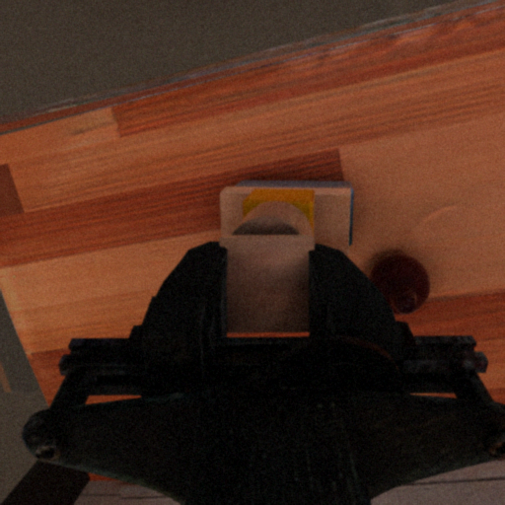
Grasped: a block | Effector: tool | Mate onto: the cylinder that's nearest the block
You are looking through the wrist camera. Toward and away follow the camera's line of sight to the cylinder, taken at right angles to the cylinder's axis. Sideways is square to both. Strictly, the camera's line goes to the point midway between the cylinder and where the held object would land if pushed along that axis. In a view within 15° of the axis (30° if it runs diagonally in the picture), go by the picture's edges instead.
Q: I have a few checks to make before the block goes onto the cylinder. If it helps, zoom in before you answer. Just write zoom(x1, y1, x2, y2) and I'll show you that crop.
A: zoom(160, 170, 360, 370)
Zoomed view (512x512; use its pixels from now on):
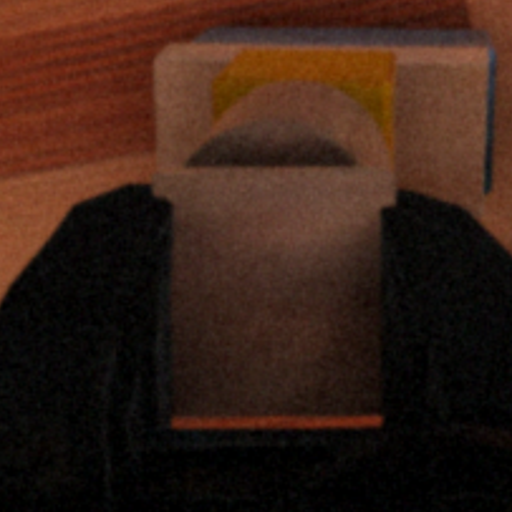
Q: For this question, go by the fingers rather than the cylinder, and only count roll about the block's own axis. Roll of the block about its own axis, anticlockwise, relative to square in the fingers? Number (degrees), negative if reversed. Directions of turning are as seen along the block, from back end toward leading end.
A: 0
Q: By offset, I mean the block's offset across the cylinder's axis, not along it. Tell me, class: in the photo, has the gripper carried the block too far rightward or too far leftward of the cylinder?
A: It has carried it too far rightward.
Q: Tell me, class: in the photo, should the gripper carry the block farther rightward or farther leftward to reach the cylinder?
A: It should carry it farther leftward.
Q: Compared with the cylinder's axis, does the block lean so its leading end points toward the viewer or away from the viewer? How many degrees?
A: 14 degrees away
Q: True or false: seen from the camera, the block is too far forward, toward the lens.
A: False
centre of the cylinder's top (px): (272, 227)
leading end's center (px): (273, 279)
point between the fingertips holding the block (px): (274, 273)
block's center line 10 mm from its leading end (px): (274, 290)
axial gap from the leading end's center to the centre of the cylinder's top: 5.5 mm
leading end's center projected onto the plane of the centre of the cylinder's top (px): (278, 265)
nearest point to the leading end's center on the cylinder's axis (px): (267, 240)
